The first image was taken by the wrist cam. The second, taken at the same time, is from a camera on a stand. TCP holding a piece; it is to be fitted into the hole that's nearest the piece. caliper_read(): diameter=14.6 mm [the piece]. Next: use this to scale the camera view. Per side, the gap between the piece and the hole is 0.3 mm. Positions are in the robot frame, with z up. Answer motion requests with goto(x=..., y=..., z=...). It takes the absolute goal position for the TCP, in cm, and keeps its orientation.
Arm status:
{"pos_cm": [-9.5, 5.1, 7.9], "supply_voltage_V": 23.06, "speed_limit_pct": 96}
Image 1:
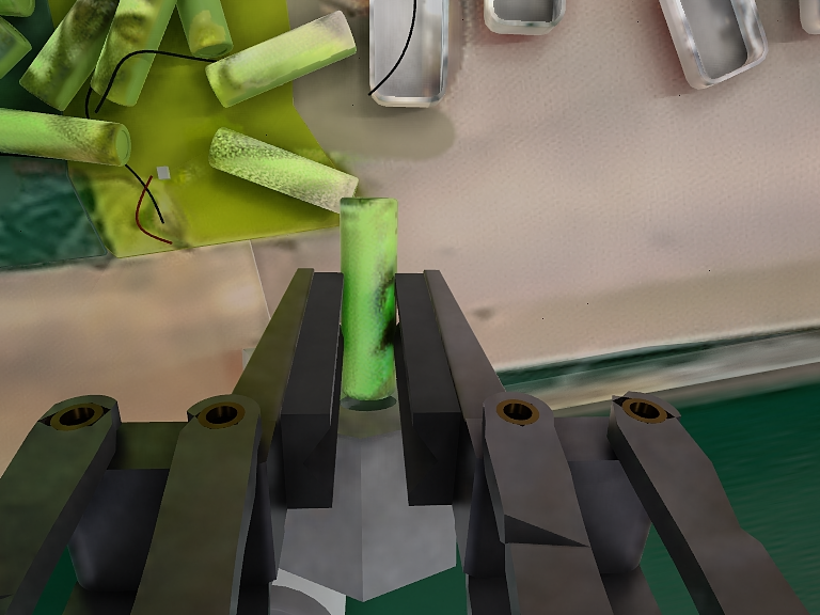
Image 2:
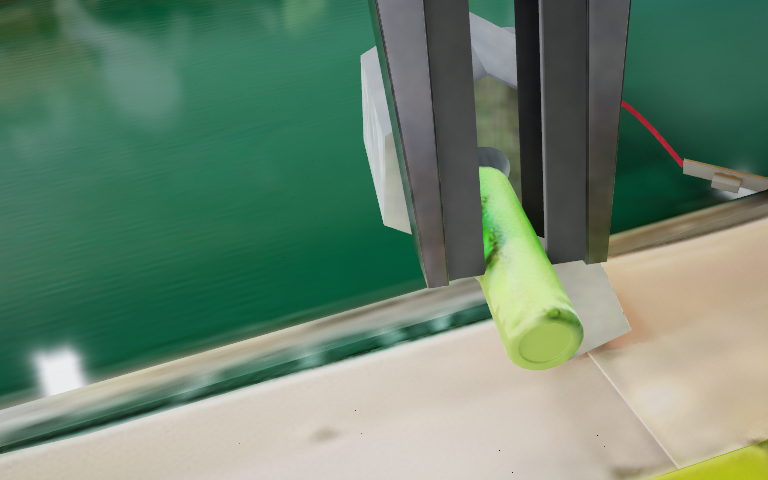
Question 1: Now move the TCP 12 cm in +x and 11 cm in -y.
goto(x=2.5, y=-5.9, z=7.9)
